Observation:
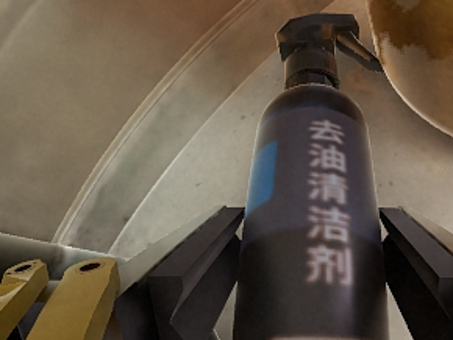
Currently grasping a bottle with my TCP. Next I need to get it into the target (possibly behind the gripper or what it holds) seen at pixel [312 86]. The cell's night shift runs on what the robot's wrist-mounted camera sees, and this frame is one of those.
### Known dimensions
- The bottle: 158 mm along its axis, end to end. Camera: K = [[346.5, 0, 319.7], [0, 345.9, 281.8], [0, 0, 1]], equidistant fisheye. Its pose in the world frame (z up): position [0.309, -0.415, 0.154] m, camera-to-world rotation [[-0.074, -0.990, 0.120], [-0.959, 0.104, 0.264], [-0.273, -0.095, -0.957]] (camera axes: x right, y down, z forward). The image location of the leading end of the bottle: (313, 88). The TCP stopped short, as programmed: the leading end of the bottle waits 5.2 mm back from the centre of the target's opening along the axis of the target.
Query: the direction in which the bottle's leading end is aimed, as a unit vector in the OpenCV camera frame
[-0.01, -0.92, 0.39]
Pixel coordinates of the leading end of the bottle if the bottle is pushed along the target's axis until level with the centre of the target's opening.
(312, 81)
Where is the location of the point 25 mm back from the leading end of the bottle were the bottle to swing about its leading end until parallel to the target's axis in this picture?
(315, 127)
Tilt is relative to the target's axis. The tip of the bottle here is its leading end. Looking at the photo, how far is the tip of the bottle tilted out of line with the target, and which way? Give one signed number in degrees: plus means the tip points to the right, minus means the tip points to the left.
3°
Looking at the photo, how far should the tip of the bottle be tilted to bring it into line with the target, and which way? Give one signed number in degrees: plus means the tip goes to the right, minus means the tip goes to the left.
-3°
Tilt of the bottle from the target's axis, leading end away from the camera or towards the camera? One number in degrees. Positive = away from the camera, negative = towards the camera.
16
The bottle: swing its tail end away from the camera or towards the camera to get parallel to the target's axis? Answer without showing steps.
away
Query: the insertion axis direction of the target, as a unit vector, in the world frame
[1.00, -0.01, 0.00]
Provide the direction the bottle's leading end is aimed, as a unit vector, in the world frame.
[0.96, 0.01, -0.29]
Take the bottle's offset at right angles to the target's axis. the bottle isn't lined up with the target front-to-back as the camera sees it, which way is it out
forward, toward the camera
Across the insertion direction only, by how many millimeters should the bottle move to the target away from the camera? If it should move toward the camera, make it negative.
+4.1 mm
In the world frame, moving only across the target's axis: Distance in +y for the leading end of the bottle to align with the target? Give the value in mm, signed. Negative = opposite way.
1.2
